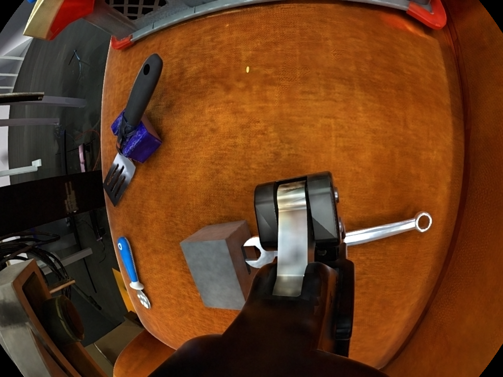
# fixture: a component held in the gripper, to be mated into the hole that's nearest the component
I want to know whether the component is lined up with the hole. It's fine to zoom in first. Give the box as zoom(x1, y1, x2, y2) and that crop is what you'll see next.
zoom(190, 200, 290, 300)
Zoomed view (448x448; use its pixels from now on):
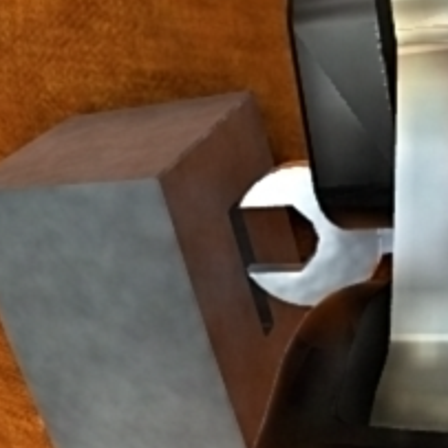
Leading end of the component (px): (243, 240)
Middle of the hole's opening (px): (251, 270)
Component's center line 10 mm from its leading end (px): (292, 236)
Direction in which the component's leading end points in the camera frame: [-0.95, 0.18, 0.26]
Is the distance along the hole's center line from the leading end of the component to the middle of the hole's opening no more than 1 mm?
Yes
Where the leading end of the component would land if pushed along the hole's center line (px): (240, 240)
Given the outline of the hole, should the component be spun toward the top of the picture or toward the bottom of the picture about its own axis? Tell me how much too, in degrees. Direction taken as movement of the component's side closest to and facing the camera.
8.8° down
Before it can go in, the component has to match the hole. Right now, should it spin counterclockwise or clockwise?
counterclockwise
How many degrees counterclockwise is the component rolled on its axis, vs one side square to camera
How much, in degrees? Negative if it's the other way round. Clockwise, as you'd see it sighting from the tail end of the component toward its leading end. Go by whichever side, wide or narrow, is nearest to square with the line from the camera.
+16.6
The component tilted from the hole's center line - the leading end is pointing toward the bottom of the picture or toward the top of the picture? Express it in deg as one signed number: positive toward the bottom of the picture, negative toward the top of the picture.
+1.0
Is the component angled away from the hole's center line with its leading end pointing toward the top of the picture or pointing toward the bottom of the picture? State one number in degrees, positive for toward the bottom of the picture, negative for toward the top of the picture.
+1.0
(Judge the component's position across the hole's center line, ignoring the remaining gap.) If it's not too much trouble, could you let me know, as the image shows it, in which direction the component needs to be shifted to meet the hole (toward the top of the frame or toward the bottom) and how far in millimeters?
Toward the bottom of the frame, 6.1 mm
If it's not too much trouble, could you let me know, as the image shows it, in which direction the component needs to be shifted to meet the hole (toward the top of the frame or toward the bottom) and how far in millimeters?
Toward the bottom of the frame, 6.1 mm
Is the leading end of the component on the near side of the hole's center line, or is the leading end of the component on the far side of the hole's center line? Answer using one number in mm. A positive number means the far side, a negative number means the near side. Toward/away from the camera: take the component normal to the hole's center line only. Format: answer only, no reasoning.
-4.5
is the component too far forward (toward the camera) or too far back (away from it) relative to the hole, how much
too far forward, 4.5 mm
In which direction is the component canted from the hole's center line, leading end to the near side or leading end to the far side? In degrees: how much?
6.0° to the near side
